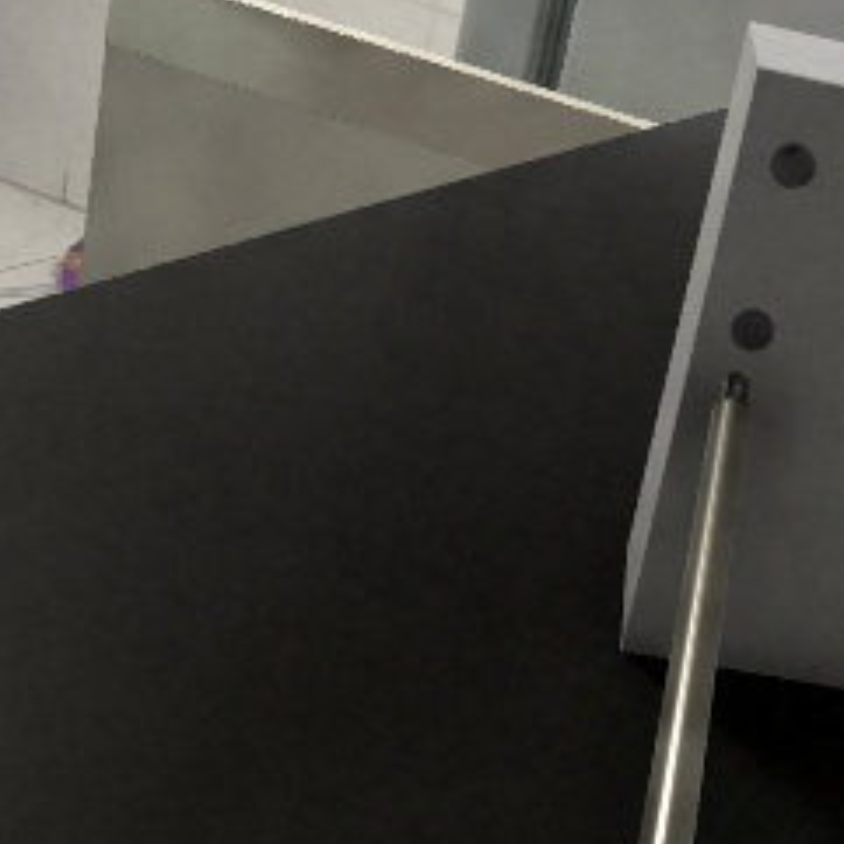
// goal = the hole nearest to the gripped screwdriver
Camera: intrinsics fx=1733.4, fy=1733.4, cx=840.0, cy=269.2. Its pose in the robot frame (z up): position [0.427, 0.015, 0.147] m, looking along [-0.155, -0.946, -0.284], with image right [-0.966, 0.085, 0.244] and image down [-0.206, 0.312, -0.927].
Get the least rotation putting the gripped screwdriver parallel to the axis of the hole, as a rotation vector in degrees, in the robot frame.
[7, 0, 4]

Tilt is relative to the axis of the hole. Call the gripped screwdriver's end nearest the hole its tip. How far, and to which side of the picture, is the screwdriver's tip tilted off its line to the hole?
6° to the right

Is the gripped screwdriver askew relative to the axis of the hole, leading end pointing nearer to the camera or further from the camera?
Nearer

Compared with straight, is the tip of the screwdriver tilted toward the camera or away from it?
The tip is tilted 6° toward the camera.

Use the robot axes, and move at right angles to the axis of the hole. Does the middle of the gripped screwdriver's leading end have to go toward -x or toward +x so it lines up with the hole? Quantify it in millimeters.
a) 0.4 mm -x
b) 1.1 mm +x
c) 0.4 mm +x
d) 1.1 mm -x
d

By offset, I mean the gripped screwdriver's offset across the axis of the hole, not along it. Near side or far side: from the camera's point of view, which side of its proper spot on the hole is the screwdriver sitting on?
Far side

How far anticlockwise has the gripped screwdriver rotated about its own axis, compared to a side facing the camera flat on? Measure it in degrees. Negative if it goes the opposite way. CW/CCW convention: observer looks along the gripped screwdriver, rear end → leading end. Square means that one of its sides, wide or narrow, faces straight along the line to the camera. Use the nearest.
-3

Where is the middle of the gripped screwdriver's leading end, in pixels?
(736, 374)

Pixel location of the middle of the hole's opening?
(752, 329)

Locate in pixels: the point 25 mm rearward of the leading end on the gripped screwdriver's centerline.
(723, 457)

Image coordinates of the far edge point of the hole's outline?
(754, 351)

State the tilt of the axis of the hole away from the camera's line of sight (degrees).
20

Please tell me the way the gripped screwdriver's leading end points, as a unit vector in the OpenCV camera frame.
[0.02, -0.41, 0.91]

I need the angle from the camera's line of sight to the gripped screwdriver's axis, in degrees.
28

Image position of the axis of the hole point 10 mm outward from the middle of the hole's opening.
(755, 353)

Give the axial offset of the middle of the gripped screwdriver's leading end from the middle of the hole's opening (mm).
2.2

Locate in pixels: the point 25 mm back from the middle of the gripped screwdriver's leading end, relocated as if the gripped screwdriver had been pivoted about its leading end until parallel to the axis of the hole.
(741, 440)

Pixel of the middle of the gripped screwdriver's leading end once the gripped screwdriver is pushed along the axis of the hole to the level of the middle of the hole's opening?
(736, 368)

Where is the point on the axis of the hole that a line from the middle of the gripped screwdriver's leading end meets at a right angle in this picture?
(753, 335)
